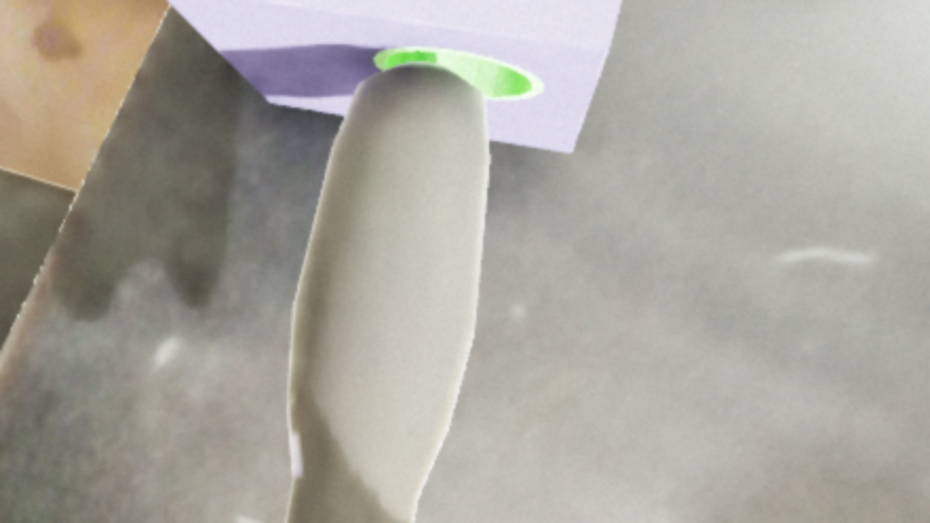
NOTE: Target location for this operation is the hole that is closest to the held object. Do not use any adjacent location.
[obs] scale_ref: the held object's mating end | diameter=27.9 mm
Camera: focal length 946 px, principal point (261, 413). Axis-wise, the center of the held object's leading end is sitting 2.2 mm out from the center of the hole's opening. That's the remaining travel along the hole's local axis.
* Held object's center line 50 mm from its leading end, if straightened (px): (368, 335)
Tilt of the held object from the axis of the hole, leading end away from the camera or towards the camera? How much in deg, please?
Away, 12.9 deg
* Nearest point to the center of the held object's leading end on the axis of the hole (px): (454, 86)
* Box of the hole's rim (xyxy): [383, 51, 532, 96]
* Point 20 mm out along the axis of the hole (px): (433, 179)
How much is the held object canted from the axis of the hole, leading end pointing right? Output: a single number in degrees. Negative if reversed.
-1.4
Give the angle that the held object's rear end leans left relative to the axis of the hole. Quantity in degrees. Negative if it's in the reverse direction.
-1.4
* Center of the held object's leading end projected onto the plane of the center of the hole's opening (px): (429, 66)
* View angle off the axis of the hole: 76.2 deg
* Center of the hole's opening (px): (457, 75)
